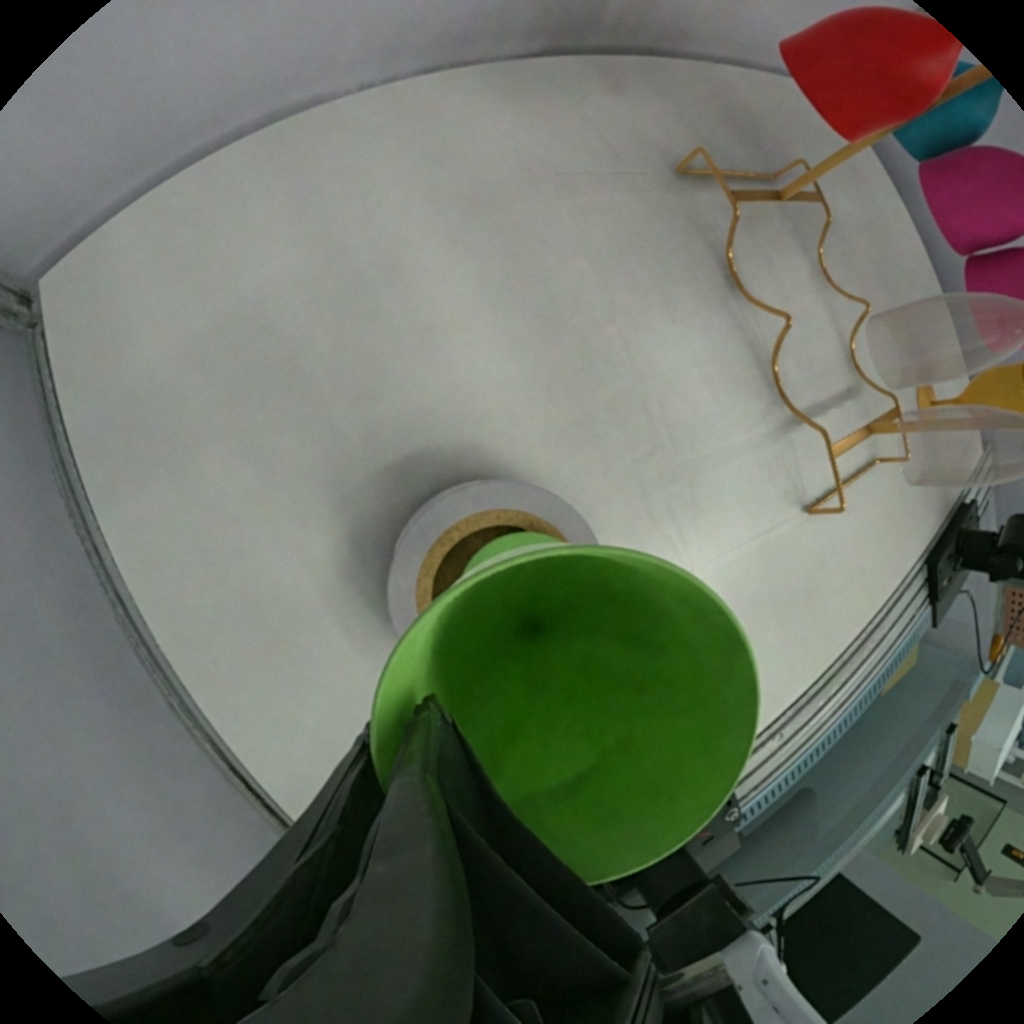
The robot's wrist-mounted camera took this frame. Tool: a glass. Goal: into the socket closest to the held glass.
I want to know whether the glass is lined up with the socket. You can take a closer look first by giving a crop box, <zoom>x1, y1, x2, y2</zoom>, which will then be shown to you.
<zoom>200, 300, 750, 850</zoom>
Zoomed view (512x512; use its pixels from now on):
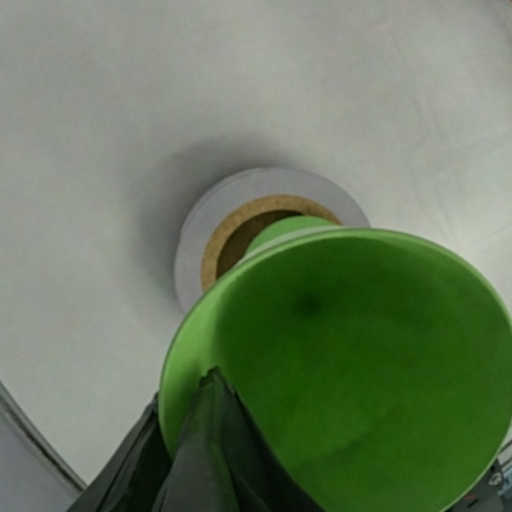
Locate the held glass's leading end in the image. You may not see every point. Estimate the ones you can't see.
(303, 279)
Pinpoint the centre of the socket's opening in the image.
(281, 274)
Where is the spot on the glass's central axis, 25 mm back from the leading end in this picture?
(306, 288)
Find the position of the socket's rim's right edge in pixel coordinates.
(343, 270)
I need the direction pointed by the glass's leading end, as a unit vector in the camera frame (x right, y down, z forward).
[-0.04, 0.01, 1.00]
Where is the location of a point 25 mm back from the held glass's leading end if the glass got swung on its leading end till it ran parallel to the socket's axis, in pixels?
(315, 291)
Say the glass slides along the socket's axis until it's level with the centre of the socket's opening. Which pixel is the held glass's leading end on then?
(299, 275)
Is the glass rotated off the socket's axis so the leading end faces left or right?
right
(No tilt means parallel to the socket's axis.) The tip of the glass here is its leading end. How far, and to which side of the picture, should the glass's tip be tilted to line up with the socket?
11° to the left
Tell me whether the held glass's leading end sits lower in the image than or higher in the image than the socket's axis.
lower
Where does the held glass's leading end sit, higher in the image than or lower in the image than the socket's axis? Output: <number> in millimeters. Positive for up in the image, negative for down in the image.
-1.4
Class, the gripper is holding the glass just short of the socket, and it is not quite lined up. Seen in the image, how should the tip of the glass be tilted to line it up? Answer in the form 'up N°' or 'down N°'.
up 5°
